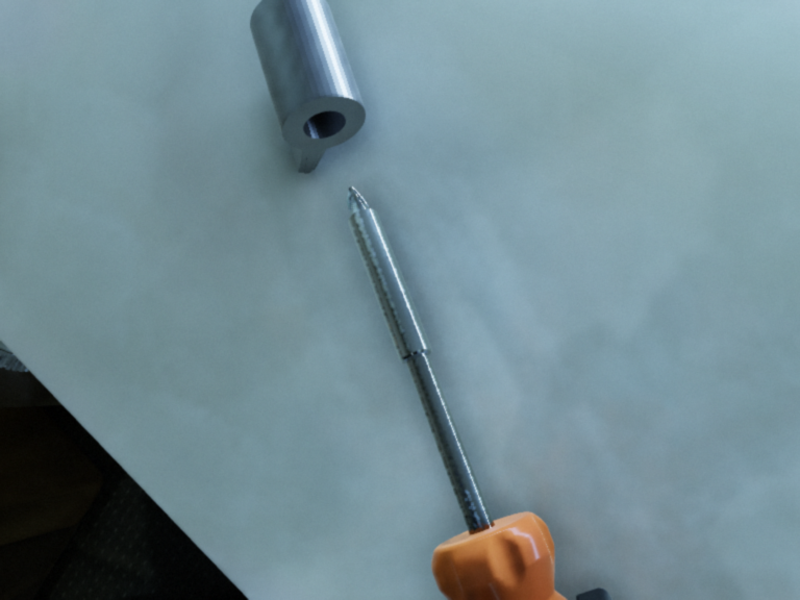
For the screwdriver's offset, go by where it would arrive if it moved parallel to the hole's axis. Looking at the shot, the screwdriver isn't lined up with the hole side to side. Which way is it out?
Right

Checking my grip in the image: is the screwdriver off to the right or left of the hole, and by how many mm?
Right, 1.7 mm

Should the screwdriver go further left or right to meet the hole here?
left

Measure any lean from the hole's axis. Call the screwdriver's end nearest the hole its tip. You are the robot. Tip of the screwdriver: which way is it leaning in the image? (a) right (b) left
b

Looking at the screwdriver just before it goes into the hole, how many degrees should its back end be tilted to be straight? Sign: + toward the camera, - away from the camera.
-7°

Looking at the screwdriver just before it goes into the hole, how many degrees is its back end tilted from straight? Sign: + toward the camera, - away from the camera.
+7°

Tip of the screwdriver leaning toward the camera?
No
